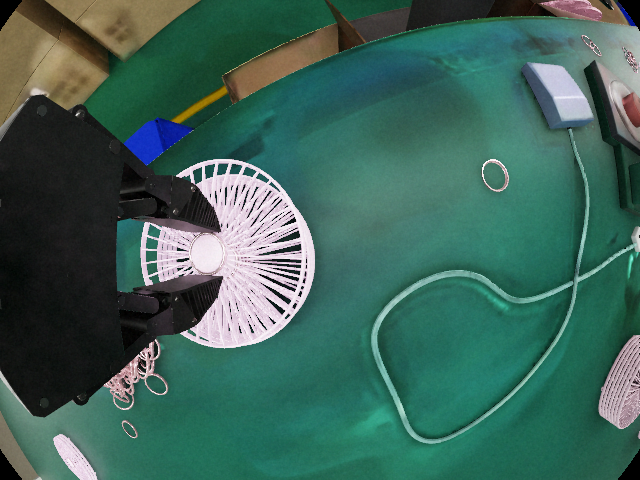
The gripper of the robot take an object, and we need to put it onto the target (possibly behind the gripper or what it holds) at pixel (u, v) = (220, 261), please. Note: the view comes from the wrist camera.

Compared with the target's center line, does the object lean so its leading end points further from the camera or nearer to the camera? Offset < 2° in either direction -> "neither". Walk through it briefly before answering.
Leading end at (213, 253)
10 mm back along its center line: (207, 253)
If it were straight, that would be at (207, 253)
The difference has a component of 0.0 px nearer to the camera
At about 1.18 px/mm, that's 0.0 / 1.18 = 0.0 mm
Its tail end leans asin(0.0 / 10) = 0° that way
=> neither
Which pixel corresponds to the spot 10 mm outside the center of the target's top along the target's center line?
(213, 262)
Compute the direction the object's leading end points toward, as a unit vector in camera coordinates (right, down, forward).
[0.10, 0.04, 0.99]
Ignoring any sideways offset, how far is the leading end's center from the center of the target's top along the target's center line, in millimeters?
9.2 mm
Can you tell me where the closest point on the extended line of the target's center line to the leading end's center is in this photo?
(214, 262)
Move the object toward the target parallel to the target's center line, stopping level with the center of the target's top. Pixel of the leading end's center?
(219, 253)
